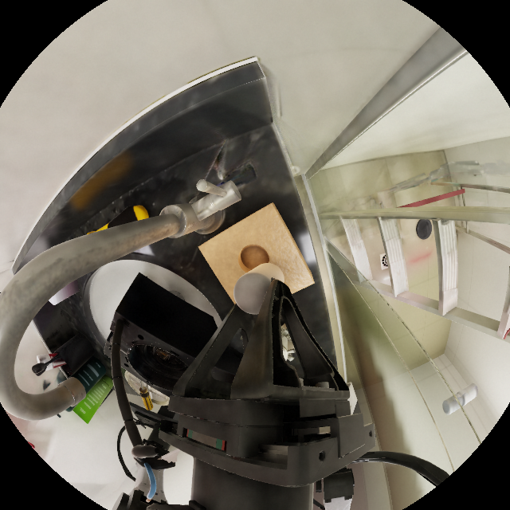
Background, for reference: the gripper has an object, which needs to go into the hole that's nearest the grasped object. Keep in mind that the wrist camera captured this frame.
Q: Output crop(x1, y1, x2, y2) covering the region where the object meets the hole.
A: crop(210, 220, 360, 370)
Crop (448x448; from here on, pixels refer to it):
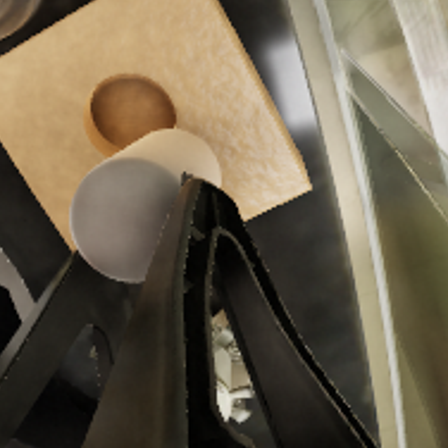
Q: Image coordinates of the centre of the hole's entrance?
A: (129, 119)
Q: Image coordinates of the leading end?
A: (173, 176)
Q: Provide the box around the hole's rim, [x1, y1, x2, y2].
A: [83, 73, 176, 163]
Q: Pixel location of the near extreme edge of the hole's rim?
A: (142, 75)
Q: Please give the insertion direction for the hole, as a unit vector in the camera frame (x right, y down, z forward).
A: [0.14, -0.27, 0.95]
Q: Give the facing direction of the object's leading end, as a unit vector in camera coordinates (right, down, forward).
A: [0.26, -0.09, 0.96]
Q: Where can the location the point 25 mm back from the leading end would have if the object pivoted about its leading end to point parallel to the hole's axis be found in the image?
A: (165, 212)
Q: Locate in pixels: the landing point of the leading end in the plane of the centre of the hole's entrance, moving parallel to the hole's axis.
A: (176, 157)
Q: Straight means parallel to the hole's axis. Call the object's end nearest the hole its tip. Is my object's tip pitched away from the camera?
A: Yes.
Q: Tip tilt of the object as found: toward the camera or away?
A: As found, the tip is tilted 7° away from the camera.
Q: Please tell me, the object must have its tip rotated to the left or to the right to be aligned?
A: To the left.
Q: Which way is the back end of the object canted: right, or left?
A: It's canted left.
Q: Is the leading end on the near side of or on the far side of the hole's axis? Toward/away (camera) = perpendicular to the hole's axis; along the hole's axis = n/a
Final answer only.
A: Far side
